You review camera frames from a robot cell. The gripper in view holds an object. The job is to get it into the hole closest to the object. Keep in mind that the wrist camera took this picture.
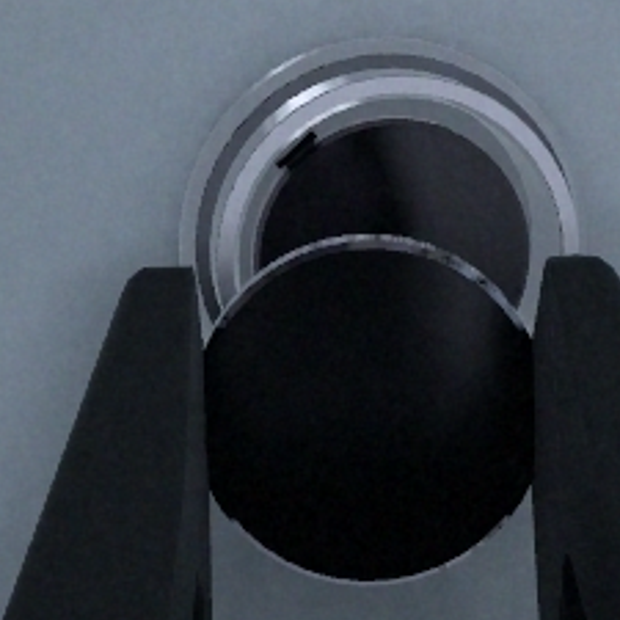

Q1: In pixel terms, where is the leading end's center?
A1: (367, 402)
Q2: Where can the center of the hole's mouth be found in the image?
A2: (400, 259)
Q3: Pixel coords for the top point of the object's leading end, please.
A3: (368, 230)
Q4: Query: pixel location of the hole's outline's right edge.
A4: (559, 255)
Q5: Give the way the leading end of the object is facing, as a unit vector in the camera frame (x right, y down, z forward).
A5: [-0.02, -0.18, 0.98]
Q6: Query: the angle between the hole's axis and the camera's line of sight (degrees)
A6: 14°
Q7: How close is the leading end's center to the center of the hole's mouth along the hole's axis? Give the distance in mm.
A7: Hard to tell from nearly end-on: probably 16 to 30 mm. A look from the side would help.
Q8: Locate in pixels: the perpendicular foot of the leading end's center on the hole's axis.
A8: (469, 335)
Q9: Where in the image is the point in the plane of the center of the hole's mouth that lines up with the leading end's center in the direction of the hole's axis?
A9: (315, 315)
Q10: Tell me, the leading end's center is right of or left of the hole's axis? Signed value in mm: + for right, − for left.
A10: -5.9
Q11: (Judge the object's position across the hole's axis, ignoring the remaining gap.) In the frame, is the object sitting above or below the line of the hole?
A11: Below
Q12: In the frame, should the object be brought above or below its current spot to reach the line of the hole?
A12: Above
